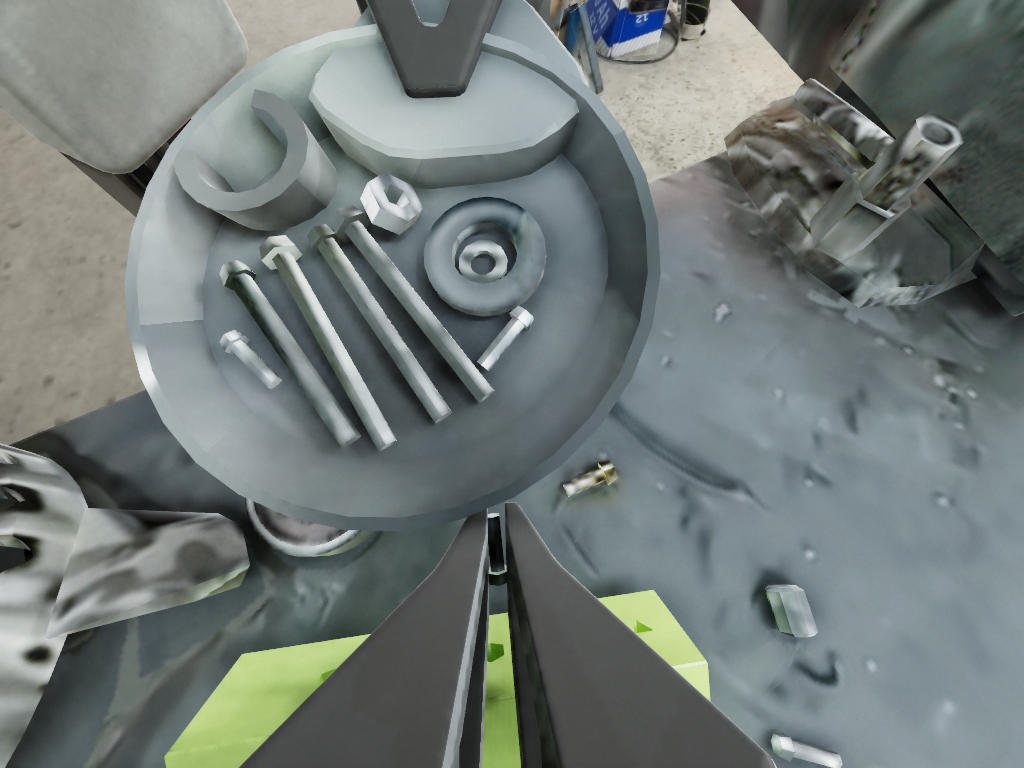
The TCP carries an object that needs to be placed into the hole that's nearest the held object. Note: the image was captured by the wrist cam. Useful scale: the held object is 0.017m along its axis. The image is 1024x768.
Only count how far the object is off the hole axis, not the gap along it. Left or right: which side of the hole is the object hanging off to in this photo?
right
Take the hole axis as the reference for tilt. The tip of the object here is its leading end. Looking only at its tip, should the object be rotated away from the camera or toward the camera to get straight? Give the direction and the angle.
Away from the camera, 5.3°
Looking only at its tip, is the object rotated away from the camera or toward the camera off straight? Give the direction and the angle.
Toward the camera, 5.3°
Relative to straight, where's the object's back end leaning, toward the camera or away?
It's leaning away from the camera.
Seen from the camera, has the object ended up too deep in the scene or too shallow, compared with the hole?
Too shallow
